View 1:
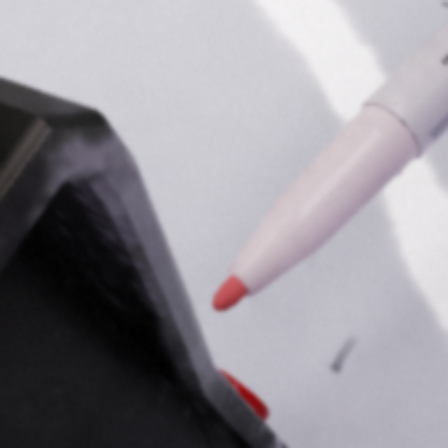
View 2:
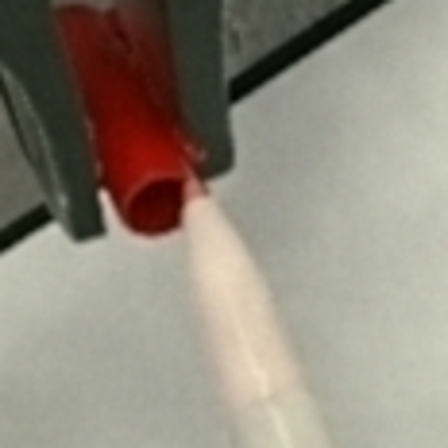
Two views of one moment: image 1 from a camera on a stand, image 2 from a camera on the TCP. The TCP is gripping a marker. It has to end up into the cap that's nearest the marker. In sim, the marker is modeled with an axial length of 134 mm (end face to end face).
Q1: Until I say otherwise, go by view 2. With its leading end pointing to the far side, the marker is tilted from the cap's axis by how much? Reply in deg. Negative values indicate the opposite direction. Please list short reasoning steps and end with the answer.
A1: Leading end at [192, 181]
30 mm back along its center line: [266, 397]
If it were straight, that would be at [297, 365]
The difference has a component of 17.2 px to the far side
At about 5.84 px/mm, that's 17.2 / 5.84 = 2.9 mm
Its rear end leans asin(2.9 / 30) = 6° that way, so its leading end points to the near side
=> -6
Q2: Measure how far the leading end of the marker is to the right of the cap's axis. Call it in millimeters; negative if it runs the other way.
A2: 4.6
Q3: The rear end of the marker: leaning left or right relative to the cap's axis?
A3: Left
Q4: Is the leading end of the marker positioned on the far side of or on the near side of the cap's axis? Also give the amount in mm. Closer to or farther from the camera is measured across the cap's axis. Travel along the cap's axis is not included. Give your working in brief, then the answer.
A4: View 2: leading end at [192, 181], cap at [160, 206]
View 1: leading end at [214, 308], cap at [233, 386]
Let g be the gap along the axis, d the offset away from view 2's camera, and s the offset to the right in view 2
s ≈ 4.6 mm
In view 2 it looks -0.9 mm out along the axis: 0.7 g + 0.71 d - 0.01 s = -0.9
In view 1 it looks 5.9 mm out along the axis: 0.99 g - 0.14 d - 0.06 s = 5.9
Solving: g = 5.3 mm, d = -6.5 mm
=> Near side, 6.5 mm
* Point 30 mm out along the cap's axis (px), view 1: [363, 190]
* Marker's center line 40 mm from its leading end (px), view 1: [424, 96]
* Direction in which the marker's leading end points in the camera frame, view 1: [-0.71, 0.61, -0.35]
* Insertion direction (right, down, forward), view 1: [-0.58, 0.72, -0.37]
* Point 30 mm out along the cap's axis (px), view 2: [255, 383]
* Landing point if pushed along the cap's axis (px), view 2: [176, 153]
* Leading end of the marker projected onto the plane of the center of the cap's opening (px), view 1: [188, 346]
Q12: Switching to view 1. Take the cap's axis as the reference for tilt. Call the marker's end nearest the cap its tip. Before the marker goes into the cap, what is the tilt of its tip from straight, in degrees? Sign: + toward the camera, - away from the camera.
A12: +2°
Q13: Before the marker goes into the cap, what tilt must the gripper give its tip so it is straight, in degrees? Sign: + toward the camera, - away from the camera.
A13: -2°
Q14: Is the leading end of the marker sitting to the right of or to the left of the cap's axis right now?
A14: Left
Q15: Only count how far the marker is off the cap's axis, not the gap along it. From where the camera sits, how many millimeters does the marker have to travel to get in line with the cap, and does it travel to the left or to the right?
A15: 7.0 mm, to the right
